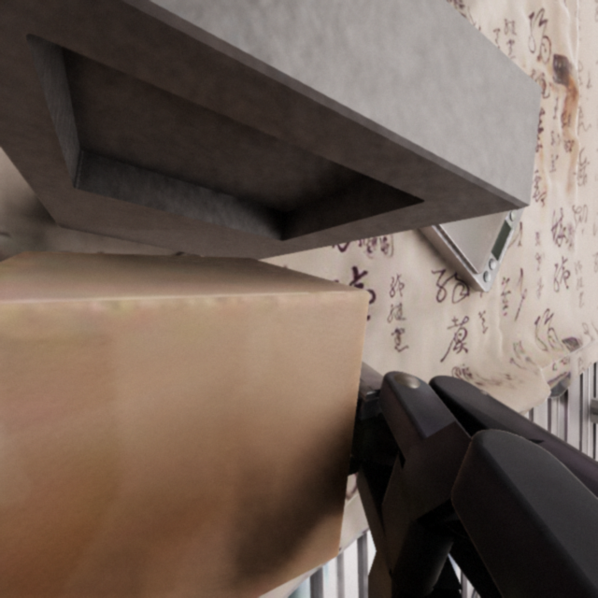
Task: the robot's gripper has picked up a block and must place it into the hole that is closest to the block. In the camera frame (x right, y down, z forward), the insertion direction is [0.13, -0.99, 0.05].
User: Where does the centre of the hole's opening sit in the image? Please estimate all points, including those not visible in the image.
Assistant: (224, 193)
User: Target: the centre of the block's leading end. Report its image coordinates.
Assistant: (172, 267)
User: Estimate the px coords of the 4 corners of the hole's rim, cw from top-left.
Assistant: (23, 30), (427, 201), (282, 241), (73, 188)
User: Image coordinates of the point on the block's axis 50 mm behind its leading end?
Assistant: (172, 472)
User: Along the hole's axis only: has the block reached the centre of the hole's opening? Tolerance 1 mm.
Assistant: No
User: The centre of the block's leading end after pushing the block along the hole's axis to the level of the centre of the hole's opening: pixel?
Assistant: (185, 183)
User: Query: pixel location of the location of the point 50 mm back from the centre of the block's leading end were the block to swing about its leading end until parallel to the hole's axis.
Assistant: (136, 506)
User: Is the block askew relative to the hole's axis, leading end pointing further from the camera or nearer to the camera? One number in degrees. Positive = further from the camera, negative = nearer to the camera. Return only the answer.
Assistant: -12
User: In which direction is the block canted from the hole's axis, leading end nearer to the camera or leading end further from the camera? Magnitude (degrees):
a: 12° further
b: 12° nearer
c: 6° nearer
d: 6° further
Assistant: b
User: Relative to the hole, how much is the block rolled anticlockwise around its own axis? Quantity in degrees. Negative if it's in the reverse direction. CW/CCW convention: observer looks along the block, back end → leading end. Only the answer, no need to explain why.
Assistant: -1
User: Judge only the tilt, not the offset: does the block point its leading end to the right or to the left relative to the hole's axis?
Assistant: Left
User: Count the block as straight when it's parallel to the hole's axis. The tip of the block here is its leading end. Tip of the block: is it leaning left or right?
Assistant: Left.
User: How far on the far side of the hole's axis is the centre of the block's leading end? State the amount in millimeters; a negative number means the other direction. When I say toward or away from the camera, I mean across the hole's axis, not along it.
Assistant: -0.4
